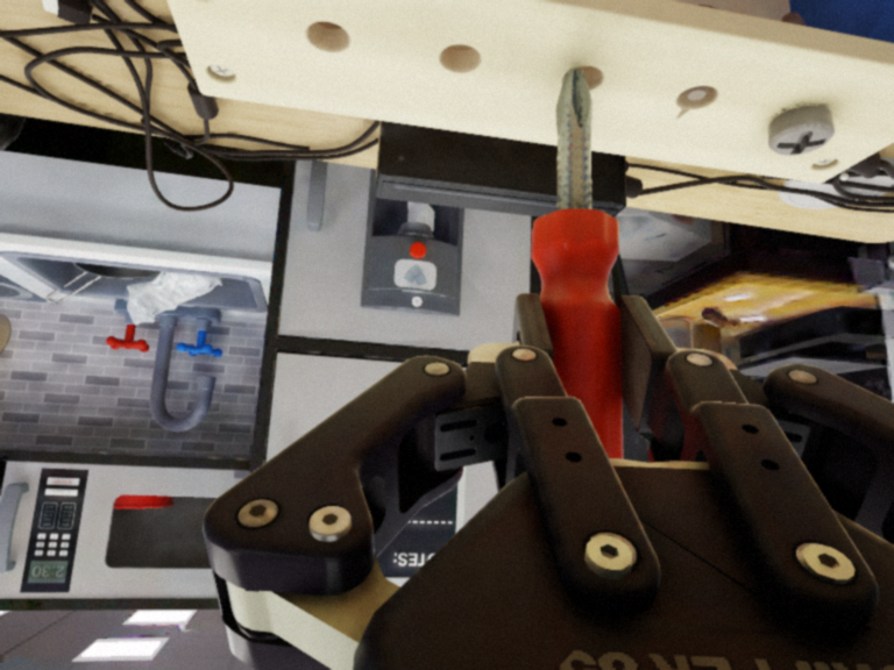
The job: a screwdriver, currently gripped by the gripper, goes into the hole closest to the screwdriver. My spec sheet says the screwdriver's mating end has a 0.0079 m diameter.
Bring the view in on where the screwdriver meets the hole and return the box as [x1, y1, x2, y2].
[490, 20, 630, 160]
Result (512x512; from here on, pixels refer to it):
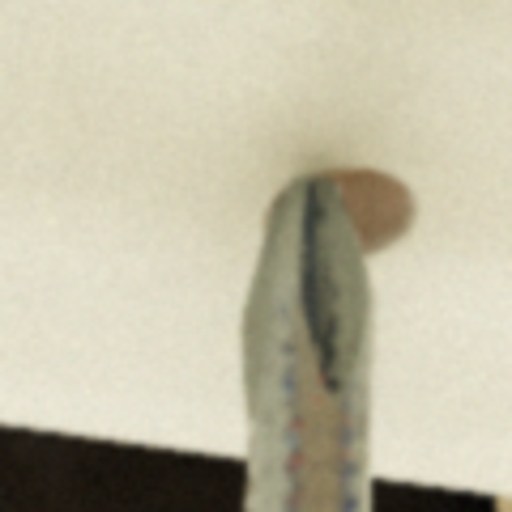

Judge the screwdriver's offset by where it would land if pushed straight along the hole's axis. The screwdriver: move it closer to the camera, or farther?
Farther

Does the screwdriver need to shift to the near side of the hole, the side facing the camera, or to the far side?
far

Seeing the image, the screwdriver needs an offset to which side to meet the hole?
The right
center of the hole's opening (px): (339, 217)
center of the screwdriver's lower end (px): (308, 187)
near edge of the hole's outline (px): (340, 172)
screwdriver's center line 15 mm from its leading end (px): (308, 342)
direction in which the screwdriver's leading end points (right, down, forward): [0.05, -0.97, 0.23]
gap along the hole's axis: 1.1 mm
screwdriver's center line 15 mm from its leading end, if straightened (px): (308, 344)
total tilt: 1°
